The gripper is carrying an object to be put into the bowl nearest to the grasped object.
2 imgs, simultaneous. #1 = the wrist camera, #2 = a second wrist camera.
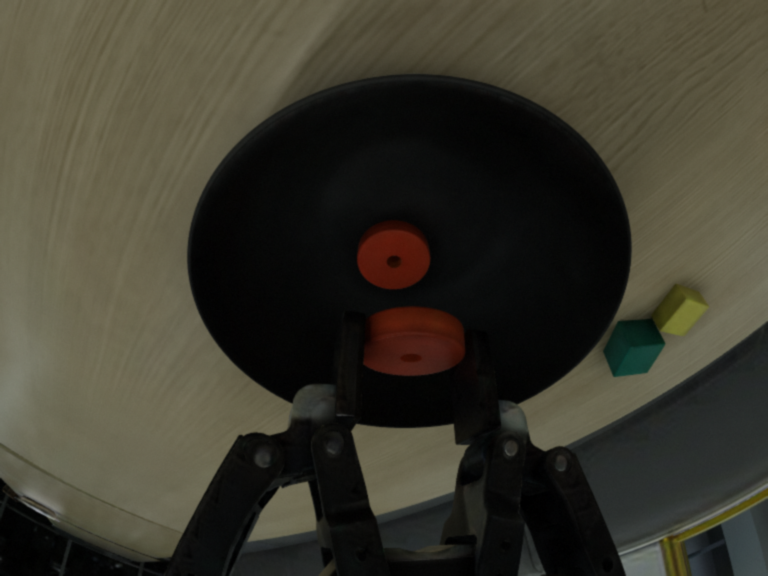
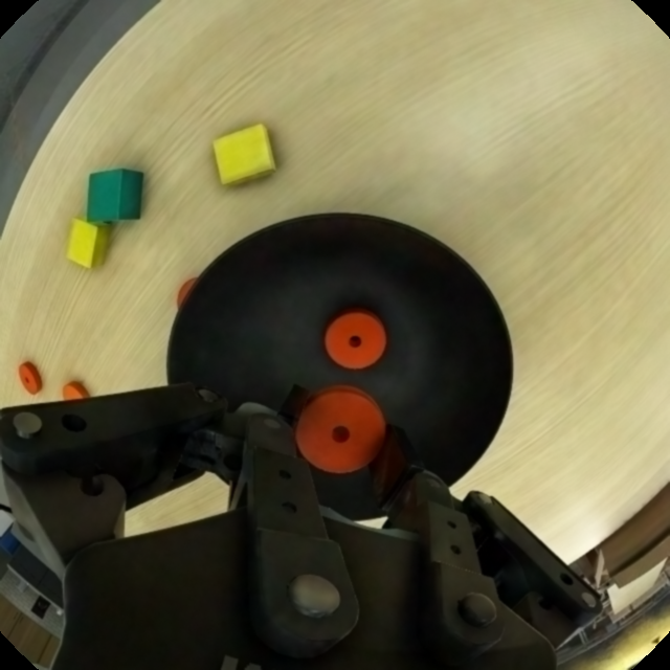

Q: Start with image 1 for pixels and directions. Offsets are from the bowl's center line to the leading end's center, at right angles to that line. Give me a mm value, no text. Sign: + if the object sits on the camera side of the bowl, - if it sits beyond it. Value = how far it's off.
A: 1.5
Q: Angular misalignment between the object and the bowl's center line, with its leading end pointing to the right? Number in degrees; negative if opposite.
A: 1
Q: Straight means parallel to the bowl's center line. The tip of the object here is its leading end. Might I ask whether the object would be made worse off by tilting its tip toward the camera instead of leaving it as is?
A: Yes
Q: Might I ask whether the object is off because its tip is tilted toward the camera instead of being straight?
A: Yes
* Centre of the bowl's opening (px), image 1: (412,317)
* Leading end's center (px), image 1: (410,331)
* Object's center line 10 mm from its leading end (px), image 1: (411,357)
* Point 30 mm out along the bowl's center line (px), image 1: (415,384)
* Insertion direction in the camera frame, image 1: [0.02, -0.66, 0.75]
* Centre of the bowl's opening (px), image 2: (338,412)
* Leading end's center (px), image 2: (339,425)
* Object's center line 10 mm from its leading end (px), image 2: (340,434)
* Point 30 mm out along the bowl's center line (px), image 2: (337,456)
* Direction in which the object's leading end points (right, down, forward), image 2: [-0.02, -0.06, 1.00]
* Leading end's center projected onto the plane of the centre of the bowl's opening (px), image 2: (339,414)
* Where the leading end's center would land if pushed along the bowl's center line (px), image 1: (410,314)
